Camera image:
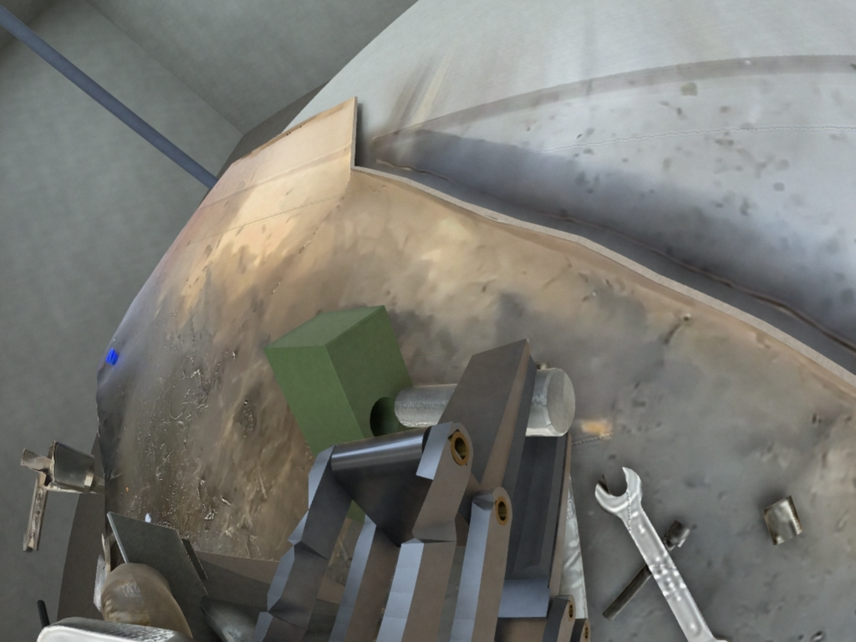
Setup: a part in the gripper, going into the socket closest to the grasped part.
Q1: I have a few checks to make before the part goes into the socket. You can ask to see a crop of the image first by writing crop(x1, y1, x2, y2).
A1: crop(340, 350, 460, 470)
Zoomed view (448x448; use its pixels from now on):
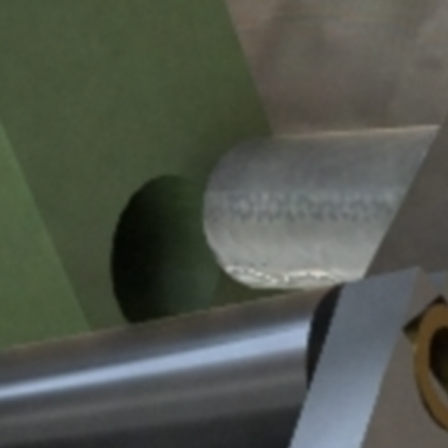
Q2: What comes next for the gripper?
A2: Swing the part's back end 3.0° toward the bottom of the picture and 9.7° further from the camera, pivoting on its leading end. Shift the part 6 mm toward the bottom of the picture and 11 mm nearer to the camera. Then guide it straight in.
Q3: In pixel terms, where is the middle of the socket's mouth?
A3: (167, 258)
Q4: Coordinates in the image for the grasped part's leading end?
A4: (257, 212)
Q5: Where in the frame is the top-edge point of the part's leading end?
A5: (260, 137)
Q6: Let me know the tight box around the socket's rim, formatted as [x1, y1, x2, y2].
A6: [110, 175, 221, 340]
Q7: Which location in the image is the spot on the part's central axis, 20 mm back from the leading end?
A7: (379, 210)
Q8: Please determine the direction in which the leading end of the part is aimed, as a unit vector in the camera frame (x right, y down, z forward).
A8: [-0.71, 0.15, 0.69]
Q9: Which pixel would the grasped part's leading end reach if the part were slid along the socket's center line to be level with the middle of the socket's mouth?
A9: (232, 211)
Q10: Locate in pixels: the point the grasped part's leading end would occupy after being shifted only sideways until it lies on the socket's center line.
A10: (192, 260)
